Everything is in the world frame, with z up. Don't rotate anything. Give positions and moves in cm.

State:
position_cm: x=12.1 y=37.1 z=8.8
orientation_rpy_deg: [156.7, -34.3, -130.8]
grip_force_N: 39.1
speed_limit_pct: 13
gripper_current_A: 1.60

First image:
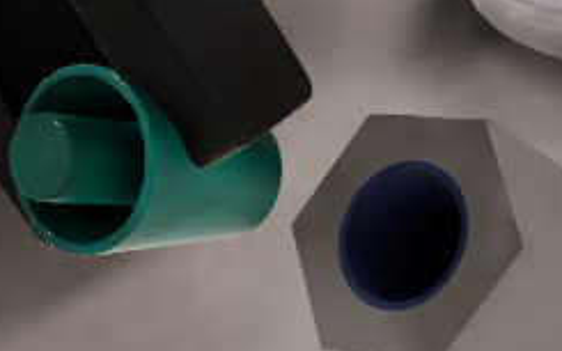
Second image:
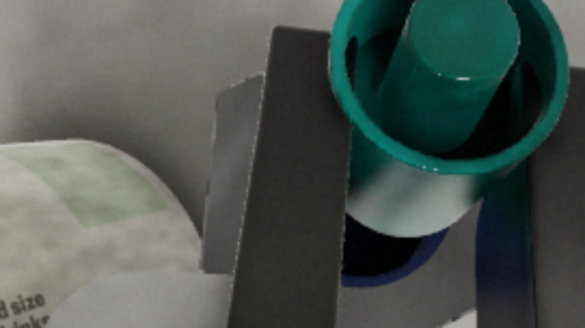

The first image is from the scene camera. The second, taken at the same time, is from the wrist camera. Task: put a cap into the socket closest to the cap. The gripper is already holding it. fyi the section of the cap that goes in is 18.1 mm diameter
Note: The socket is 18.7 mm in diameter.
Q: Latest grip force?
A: 39.1 N
